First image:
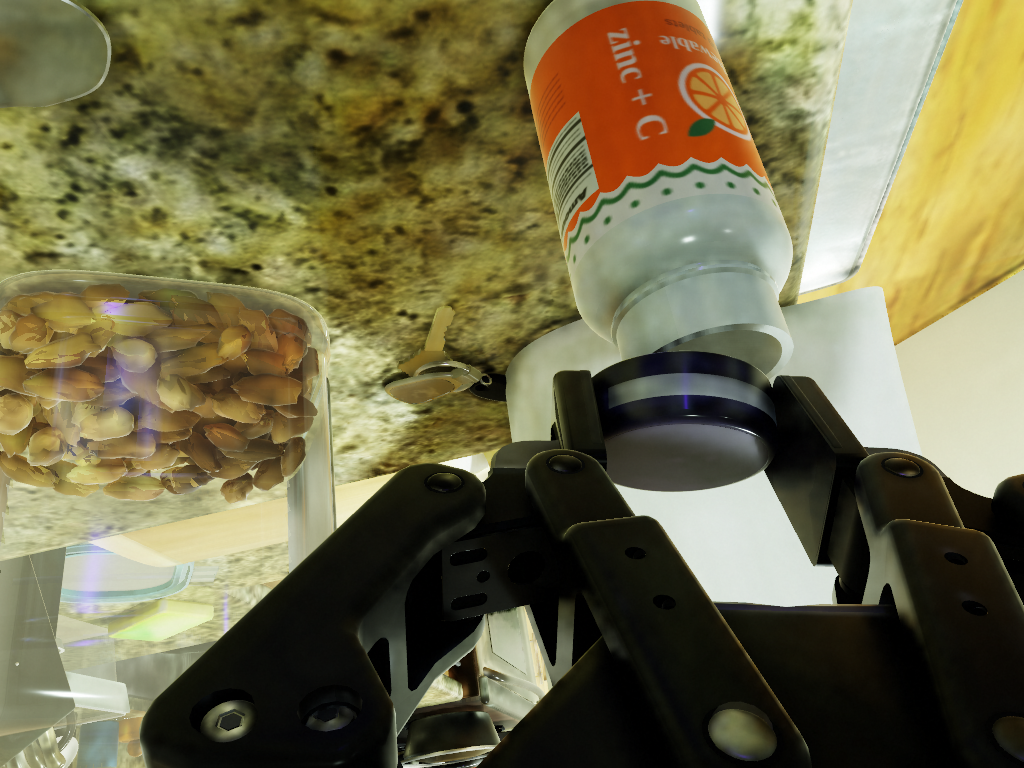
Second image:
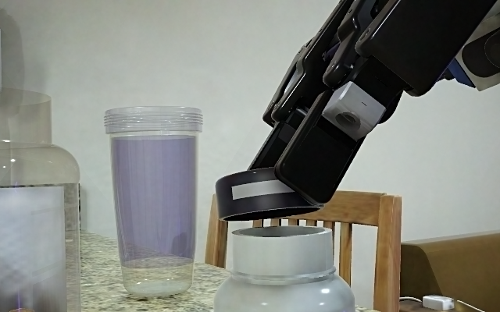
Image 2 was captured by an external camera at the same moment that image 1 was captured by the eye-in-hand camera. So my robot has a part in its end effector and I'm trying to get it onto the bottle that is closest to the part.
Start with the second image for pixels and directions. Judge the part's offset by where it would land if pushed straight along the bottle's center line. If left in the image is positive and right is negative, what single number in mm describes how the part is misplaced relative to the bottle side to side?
+3 mm
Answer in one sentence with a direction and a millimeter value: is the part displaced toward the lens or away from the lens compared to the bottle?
It is displaced 9 mm away from the lens.
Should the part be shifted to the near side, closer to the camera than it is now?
Yes
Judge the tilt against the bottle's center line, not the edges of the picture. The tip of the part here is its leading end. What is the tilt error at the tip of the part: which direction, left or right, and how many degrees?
Right, 5°
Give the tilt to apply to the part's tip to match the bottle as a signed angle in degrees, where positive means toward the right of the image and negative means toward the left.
-5°
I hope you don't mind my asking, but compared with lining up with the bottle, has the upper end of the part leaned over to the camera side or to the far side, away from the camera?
Far side
